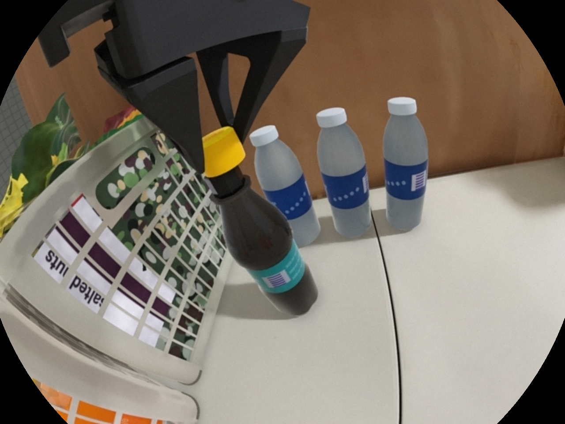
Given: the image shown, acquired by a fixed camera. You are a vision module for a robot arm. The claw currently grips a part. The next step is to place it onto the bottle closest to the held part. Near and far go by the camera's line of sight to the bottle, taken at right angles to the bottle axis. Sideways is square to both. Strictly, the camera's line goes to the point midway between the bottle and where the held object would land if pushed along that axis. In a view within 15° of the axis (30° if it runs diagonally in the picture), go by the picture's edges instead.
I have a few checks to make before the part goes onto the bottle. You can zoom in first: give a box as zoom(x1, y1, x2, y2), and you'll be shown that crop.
zoom(180, 110, 280, 210)
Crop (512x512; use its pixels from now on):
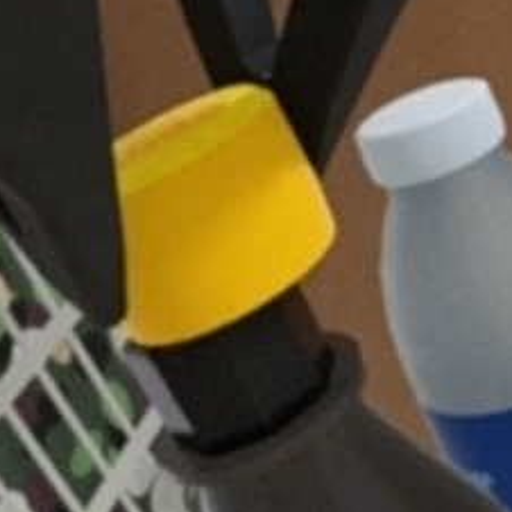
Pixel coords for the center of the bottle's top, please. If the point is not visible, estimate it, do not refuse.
(202, 303)
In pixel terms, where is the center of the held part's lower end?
(229, 275)
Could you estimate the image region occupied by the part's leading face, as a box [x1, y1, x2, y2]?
[129, 214, 335, 345]
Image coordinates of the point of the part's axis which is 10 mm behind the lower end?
(191, 204)
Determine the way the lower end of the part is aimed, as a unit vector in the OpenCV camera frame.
[0.33, 0.72, 0.61]
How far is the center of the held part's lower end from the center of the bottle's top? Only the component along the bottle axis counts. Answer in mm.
2 mm
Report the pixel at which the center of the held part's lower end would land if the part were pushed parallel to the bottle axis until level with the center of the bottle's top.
(238, 292)
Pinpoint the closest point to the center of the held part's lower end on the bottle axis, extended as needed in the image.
(193, 287)
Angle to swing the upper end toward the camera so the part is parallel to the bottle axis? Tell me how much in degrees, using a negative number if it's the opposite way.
-1.1
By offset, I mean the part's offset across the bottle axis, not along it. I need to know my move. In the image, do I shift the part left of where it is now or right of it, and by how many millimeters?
Left of it, 5 mm
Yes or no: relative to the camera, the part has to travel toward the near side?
No
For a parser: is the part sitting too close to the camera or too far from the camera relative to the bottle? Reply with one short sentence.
It is too close to the camera.
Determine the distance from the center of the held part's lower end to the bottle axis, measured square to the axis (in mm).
6
